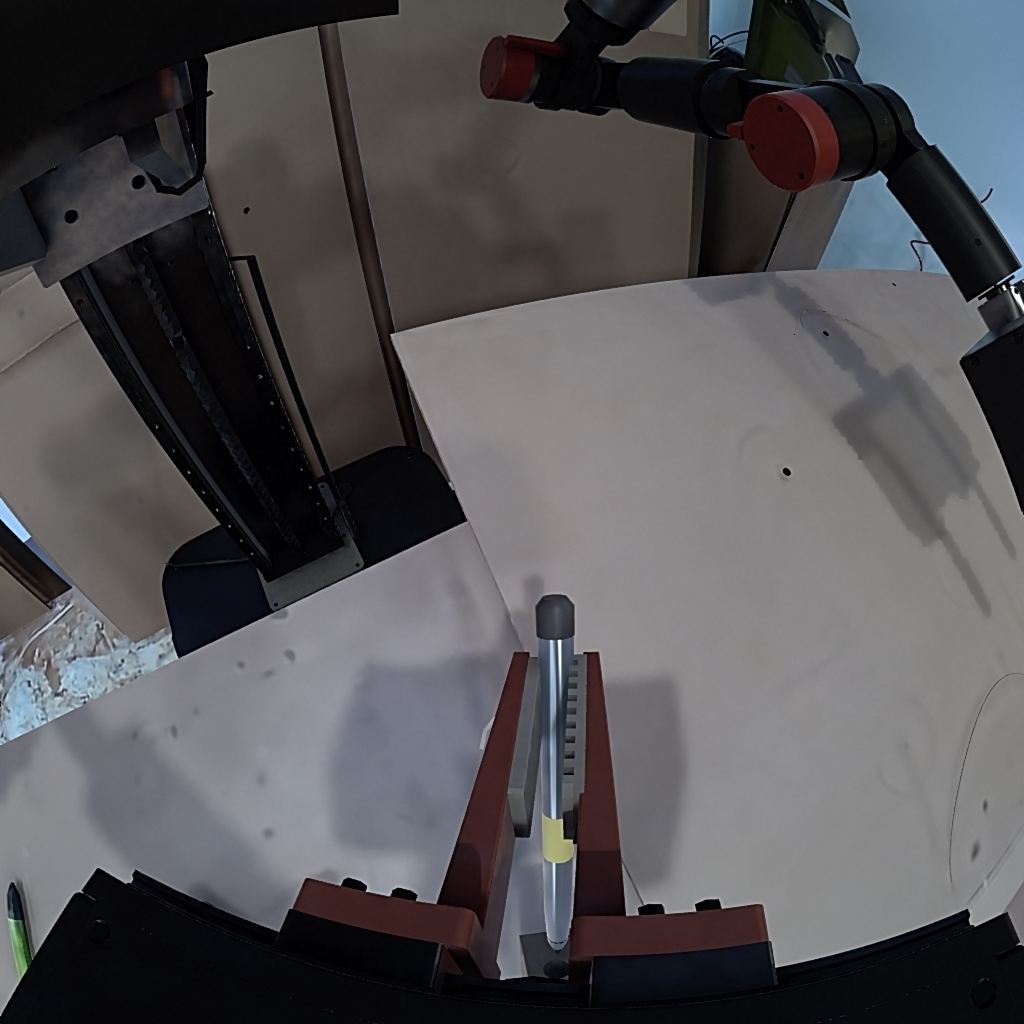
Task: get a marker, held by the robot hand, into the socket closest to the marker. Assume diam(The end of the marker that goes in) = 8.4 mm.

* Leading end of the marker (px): x=557, y=951
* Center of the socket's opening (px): x=556, y=969
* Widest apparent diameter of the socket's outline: 28 px
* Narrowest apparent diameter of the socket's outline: 19 px
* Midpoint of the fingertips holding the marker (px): x=557, y=682
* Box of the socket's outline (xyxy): [542, 959, 570, 979]
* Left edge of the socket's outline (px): x=542, y=969
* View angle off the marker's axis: 36°
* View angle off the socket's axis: 38°
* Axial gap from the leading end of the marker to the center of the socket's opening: 11.0 mm
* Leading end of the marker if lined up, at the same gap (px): x=556, y=951
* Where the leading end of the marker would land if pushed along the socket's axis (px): x=557, y=969
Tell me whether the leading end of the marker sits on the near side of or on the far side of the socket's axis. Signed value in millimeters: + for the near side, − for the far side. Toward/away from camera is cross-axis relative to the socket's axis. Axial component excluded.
0.1
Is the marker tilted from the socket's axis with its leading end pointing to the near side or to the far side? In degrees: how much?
5° to the far side
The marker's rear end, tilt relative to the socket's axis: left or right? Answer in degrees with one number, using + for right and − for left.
1
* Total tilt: 5°
